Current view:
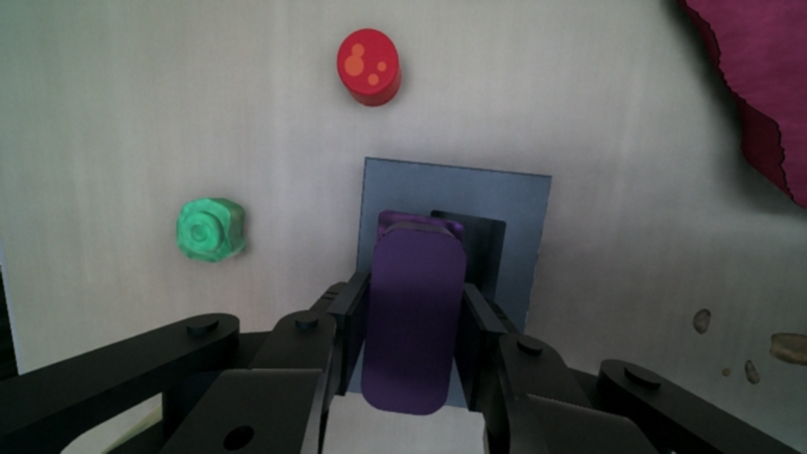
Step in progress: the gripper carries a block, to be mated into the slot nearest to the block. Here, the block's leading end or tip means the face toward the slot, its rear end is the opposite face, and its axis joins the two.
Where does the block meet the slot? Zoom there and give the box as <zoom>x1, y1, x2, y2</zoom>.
<zoom>310, 180, 580, 450</zoom>
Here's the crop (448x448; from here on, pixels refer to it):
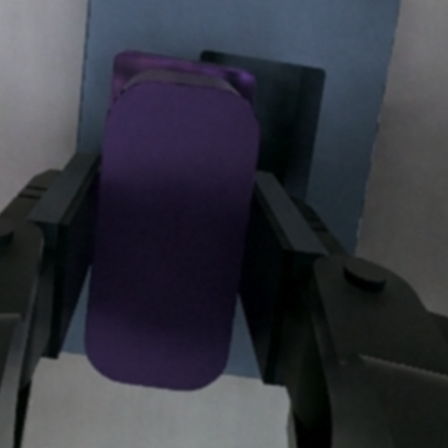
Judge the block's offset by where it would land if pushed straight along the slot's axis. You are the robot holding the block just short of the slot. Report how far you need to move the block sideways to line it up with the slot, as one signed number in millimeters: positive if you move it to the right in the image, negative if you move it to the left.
+20.1 mm
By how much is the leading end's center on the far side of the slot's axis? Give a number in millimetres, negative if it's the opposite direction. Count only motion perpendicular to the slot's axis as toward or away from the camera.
-4.7
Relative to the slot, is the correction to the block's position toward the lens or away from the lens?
Away from the lens
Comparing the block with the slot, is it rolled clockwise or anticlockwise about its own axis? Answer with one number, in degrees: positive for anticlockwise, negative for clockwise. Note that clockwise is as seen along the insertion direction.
0
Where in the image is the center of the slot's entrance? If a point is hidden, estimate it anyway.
(246, 179)
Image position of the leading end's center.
(169, 177)
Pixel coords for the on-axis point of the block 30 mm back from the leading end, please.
(168, 231)
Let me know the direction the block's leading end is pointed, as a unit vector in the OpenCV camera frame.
[0.04, -0.12, 0.99]
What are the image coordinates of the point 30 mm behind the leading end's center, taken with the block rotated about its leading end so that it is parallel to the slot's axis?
(166, 233)
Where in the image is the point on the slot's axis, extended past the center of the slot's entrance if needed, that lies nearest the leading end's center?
(247, 181)
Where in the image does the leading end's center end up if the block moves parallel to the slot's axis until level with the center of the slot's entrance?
(169, 175)
